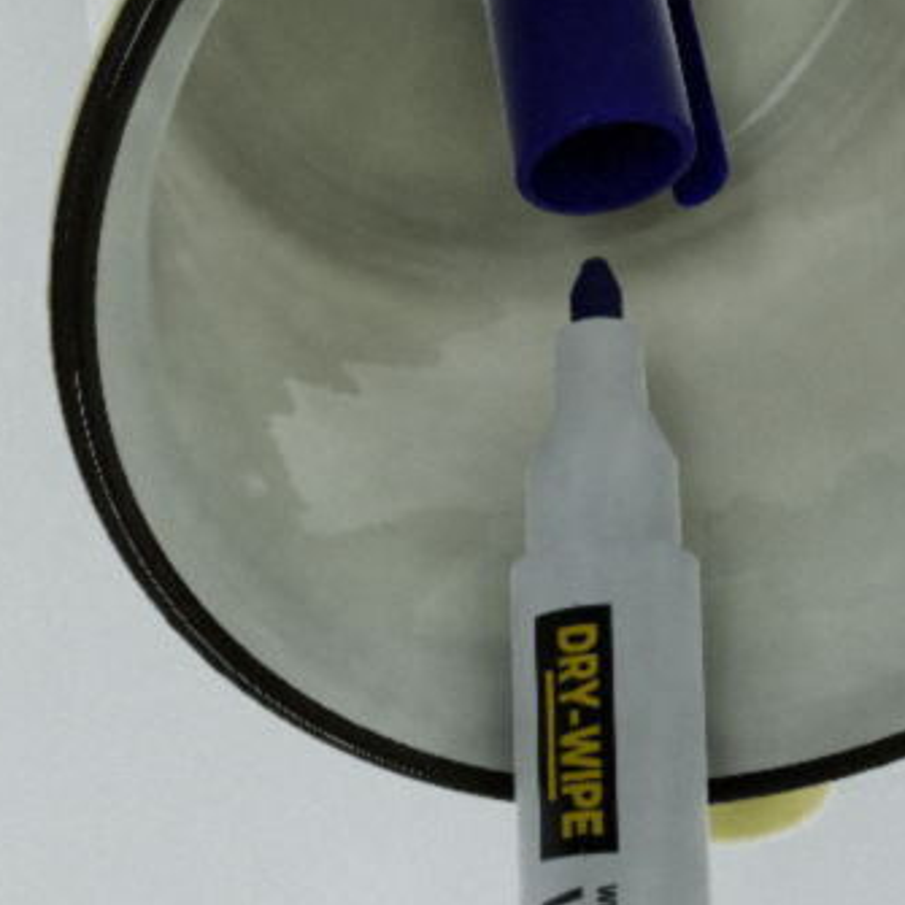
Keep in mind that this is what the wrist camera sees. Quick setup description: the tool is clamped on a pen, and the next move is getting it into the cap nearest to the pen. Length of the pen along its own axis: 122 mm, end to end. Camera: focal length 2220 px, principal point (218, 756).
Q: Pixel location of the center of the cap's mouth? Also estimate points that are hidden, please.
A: (605, 166)
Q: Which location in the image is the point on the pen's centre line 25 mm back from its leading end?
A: (603, 530)
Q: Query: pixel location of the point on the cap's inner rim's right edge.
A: (682, 148)
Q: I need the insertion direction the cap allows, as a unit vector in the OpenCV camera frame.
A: [-0.11, -0.94, 0.32]
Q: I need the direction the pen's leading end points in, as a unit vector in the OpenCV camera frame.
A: [0.02, -0.96, 0.28]
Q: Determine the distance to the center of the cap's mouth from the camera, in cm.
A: 20.1 cm
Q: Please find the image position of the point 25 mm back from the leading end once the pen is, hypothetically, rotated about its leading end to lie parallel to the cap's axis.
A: (643, 524)
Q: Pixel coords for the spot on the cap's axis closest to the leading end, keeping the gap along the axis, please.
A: (621, 251)
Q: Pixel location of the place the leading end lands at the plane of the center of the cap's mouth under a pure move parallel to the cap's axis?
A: (579, 173)
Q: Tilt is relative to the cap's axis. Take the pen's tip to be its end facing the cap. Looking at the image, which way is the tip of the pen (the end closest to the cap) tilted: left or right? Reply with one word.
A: right
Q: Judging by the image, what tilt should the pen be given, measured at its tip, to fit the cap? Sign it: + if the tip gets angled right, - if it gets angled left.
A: -7.6°
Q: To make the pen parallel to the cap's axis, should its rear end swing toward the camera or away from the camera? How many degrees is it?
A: 0.3° toward
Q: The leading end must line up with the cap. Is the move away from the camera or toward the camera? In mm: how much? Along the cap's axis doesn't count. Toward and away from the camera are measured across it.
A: 0.0 mm
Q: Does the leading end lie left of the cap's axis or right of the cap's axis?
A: Left
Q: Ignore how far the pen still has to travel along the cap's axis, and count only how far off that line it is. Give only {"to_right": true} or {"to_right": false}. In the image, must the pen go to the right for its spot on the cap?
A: {"to_right": true}
